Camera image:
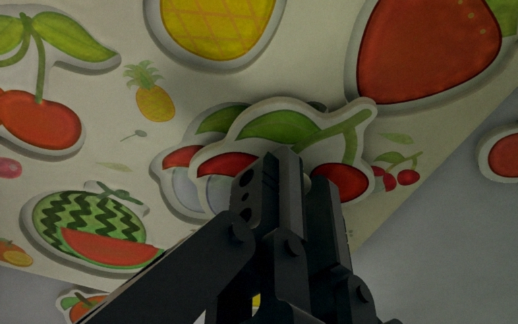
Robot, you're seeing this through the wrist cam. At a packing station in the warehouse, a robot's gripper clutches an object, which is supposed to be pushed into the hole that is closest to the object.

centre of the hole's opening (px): (240, 168)
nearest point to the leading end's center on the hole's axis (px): (240, 174)
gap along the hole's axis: 3 mm

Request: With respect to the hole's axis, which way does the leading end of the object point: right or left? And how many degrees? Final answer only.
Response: right, 1°
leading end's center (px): (282, 163)

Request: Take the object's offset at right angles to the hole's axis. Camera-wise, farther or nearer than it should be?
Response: Nearer

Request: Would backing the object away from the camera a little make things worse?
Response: No
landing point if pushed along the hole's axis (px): (282, 157)
